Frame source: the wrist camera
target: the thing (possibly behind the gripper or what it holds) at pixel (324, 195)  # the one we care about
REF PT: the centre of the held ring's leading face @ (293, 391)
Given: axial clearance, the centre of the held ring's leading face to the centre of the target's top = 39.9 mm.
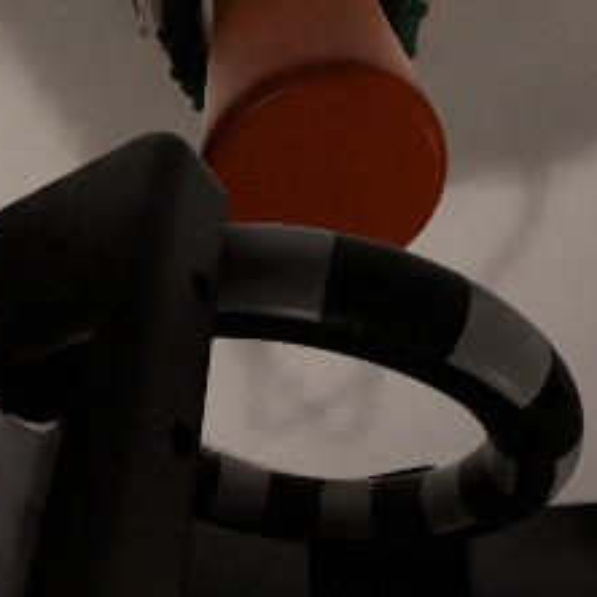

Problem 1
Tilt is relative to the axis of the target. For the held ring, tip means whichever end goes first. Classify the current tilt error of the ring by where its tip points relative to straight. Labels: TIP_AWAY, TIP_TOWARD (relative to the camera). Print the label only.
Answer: TIP_TOWARD
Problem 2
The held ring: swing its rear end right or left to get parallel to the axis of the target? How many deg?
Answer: right, 14 degrees
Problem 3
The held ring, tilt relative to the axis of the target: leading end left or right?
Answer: right
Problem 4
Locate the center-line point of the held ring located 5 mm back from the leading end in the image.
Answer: (287, 429)
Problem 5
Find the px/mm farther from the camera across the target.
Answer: 5.3
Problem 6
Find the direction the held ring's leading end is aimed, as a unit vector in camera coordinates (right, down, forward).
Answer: [0.18, -0.82, 0.55]
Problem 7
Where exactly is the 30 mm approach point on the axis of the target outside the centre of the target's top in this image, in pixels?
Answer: (348, 325)
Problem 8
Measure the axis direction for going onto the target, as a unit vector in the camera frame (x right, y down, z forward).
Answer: [-0.03, -0.72, 0.70]
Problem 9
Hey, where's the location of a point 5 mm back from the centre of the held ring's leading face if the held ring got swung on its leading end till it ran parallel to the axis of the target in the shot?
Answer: (296, 426)
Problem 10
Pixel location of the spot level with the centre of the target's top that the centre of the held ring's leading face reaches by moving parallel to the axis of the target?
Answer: (276, 201)
